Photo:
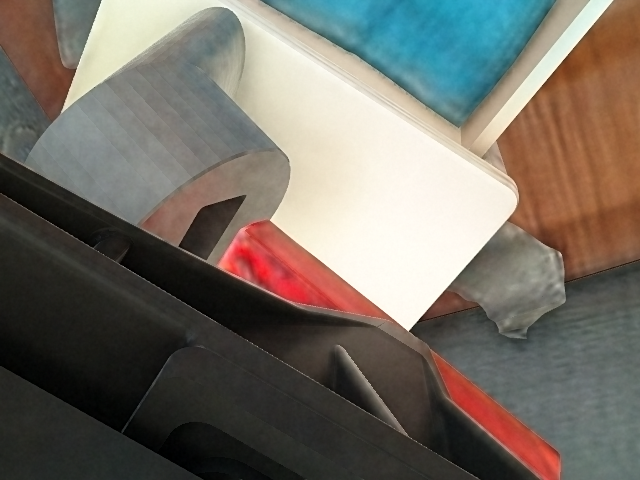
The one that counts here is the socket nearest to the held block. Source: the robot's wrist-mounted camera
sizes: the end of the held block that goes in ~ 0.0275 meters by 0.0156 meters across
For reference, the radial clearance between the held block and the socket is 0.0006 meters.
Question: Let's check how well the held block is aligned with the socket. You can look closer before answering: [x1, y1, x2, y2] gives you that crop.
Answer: [90, 150, 310, 370]
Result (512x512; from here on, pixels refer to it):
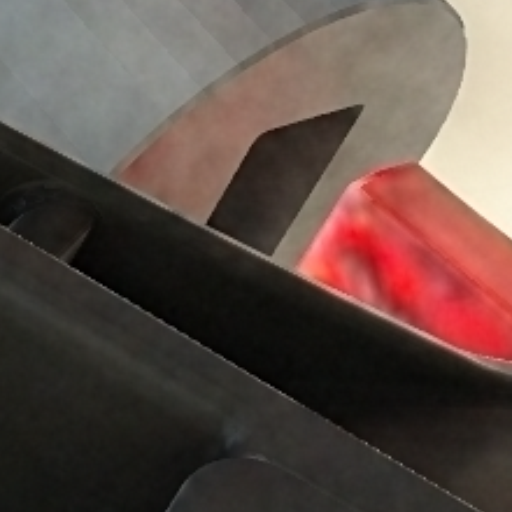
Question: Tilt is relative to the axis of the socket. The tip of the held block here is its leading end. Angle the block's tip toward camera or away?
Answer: away
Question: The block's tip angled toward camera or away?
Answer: toward
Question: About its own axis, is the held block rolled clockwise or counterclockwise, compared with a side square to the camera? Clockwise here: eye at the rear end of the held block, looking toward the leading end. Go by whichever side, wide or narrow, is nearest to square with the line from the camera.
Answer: Counterclockwise
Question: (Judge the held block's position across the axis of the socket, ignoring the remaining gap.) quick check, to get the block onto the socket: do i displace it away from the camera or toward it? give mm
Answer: away from the camera, 2.5 mm
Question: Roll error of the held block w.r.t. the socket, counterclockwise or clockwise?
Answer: Clockwise
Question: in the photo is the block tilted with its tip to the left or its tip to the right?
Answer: left
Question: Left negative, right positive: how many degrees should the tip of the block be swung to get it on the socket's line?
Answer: 8.5°
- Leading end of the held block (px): (314, 268)
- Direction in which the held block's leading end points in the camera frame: [-0.77, -0.61, 0.17]
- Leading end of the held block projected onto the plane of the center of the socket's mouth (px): (255, 202)
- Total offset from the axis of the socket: 2.6 mm
